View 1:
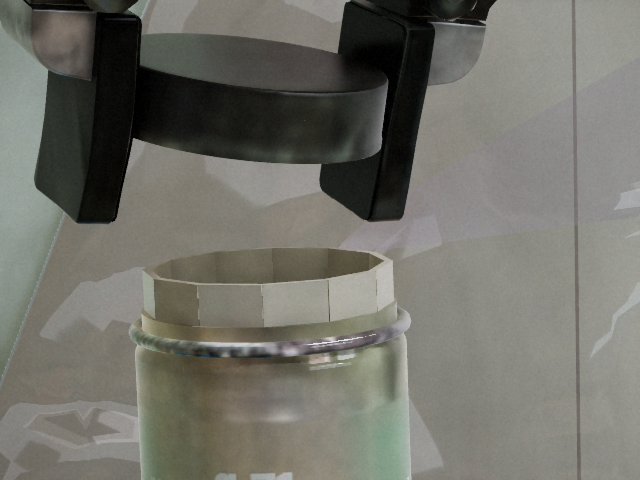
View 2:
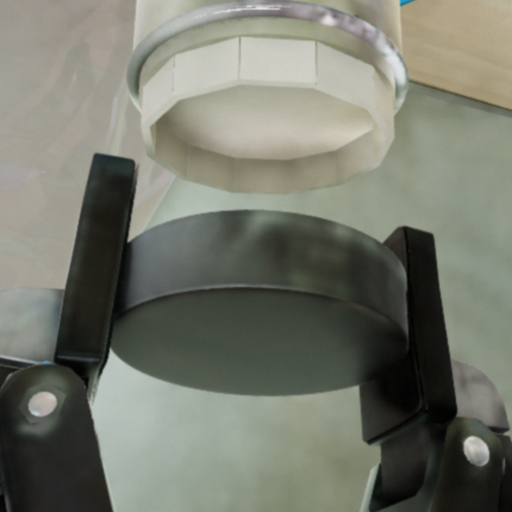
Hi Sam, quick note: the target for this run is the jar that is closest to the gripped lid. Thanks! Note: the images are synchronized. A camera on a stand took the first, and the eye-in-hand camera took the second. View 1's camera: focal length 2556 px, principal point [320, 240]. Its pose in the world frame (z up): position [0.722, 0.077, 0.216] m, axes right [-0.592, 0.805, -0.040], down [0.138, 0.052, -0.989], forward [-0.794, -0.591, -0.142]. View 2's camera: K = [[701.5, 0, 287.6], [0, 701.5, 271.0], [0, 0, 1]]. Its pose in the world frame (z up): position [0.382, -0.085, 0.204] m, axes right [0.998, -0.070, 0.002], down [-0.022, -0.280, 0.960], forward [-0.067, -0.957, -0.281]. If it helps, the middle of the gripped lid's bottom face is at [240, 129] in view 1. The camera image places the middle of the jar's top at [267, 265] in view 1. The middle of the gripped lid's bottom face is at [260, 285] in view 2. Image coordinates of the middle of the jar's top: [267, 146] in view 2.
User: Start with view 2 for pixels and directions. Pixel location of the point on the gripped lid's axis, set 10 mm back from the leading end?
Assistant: [258, 339]
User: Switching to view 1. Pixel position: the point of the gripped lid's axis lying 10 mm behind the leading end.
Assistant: [247, 74]
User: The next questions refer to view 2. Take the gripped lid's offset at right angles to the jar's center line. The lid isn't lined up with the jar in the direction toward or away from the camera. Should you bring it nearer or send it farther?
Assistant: Nearer
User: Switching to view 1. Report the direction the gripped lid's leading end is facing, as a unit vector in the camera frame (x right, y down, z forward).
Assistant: [-0.12, 0.96, 0.25]
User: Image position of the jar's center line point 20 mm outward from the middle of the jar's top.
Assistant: [262, 152]
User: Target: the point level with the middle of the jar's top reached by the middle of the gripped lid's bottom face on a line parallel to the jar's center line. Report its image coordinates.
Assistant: [246, 261]
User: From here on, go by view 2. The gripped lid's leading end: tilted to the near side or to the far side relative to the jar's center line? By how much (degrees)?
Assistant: 10.9 degrees to the far side
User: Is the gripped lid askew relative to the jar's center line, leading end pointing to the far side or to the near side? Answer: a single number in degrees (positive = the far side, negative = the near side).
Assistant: 10.9
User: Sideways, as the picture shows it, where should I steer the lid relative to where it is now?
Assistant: Further right
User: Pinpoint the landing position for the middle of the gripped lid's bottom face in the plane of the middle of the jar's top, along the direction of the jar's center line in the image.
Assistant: [262, 161]
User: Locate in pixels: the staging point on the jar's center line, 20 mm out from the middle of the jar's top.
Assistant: [266, 255]
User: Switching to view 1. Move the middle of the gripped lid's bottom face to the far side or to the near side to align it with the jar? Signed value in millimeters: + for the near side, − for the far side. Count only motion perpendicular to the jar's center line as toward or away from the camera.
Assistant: 4.8
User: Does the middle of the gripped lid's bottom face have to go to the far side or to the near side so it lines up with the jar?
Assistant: near side
